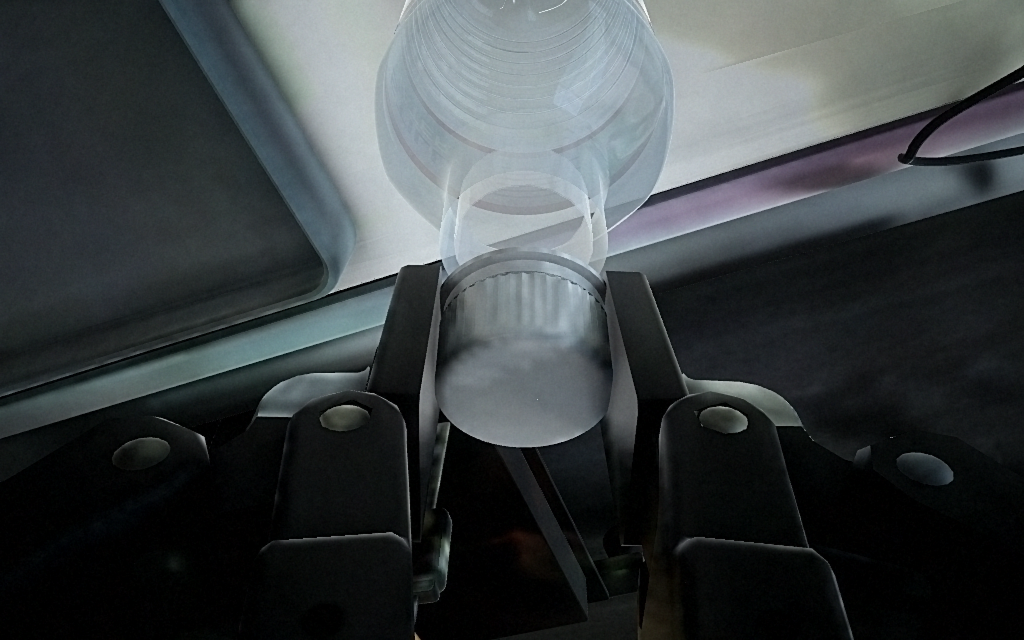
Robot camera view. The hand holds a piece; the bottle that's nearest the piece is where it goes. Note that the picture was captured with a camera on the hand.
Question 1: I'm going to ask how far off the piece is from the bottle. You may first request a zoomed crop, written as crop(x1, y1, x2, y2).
crop(300, 70, 690, 460)
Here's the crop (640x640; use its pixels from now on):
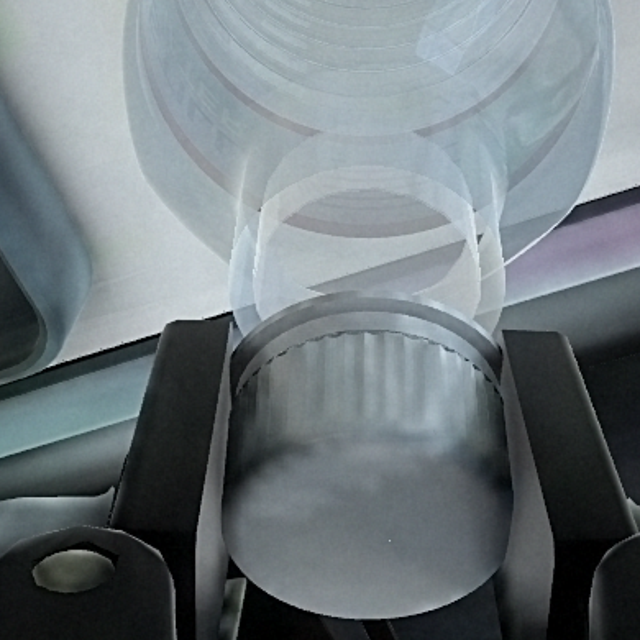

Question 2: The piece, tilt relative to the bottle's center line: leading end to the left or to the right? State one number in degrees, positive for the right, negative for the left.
-1

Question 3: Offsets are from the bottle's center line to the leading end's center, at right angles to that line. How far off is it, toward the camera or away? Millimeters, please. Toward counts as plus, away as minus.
-4.7 mm

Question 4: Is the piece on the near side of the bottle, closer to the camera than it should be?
No

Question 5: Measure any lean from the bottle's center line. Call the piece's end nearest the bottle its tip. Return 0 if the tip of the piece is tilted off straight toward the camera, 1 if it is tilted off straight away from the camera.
0

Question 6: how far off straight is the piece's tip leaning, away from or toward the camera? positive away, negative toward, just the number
-8°
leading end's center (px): [367, 398]
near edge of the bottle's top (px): [367, 187]
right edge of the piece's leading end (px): [515, 398]
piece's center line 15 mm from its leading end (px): [369, 523]
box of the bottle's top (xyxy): [253, 188, 481, 381]
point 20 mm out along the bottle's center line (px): [365, 417]
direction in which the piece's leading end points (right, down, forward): [0.00, -0.71, 0.70]
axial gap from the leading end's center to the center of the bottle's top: 0.0112 m
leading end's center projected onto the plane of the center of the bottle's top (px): [368, 330]
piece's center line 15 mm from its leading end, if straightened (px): [367, 506]
